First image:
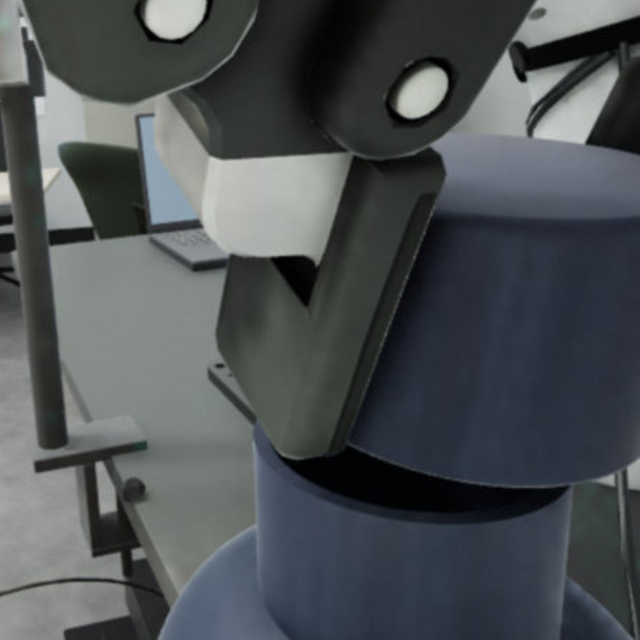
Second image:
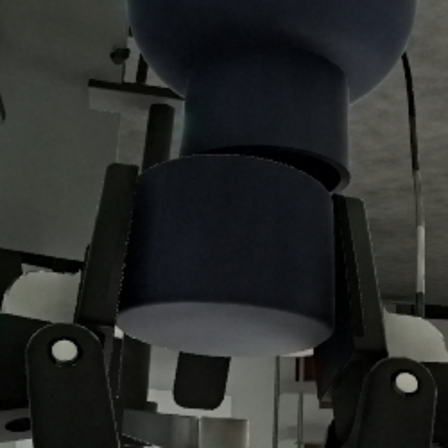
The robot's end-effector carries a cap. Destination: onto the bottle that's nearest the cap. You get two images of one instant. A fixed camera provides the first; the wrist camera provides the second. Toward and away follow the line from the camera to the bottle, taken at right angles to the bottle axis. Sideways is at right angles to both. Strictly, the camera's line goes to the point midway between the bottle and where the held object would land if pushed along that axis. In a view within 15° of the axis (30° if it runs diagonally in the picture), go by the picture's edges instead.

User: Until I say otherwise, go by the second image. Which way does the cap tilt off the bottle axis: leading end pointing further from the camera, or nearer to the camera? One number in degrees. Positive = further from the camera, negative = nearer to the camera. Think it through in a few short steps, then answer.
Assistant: If it were straight, the cap would be seen about 72° from end-on
It's seen about 64° from end-on
Its tail end leans 72 - 64 = 8° nearer to the camera, so its leading end points further from the camera
Final answer: 8

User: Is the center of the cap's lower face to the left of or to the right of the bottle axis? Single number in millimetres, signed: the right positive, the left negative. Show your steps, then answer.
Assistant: Leading end at x=230, y=202, bottle at x=263, y=178
Gap along the axis ≈ 5.8 mm
Pushed straight on, it lands at x=232, y=176
Its miss has a component of 31.8 px to the left
Scale that way ≈ 4.76 px/mm
Offset = 31.8 / 4.76 = 6.7 mm
Final answer: -6.7
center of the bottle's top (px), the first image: x=400, y=437
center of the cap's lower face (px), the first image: x=444, y=383
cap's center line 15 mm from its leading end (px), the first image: x=462, y=273
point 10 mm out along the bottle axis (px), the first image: x=402, y=363
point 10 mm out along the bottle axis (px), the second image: x=262, y=224
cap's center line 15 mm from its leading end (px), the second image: x=226, y=270
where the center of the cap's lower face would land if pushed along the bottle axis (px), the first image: x=442, y=425

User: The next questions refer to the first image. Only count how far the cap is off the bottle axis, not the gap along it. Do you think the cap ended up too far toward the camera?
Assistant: No

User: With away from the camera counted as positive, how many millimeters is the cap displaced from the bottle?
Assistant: 4.7 mm

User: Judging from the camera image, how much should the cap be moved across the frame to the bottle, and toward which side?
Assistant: 4.8 mm toward the left

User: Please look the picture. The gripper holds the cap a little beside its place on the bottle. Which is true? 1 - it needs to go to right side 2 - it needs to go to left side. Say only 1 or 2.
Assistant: 2

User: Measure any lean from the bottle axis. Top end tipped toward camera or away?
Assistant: toward
